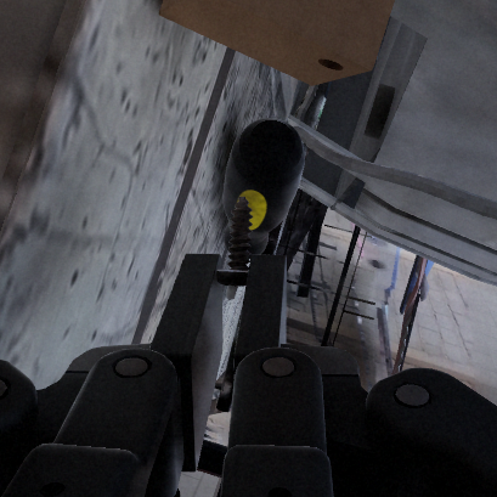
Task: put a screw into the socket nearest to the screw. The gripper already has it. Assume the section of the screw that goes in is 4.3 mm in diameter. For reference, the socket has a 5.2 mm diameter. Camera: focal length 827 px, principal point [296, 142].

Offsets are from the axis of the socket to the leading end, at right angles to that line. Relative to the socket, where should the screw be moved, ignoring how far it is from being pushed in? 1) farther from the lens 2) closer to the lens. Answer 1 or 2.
2

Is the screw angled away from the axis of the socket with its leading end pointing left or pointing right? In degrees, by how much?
Left, 15°

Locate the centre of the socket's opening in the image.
[330, 64]

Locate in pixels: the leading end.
[242, 196]

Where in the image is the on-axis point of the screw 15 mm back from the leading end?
[237, 276]

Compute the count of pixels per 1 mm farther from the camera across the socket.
1.5

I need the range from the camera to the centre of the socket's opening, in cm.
16.3 cm

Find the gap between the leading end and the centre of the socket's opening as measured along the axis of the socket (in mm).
29.8 mm

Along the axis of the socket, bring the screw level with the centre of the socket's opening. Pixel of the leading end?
[290, 55]

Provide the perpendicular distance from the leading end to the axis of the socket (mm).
8.4 mm
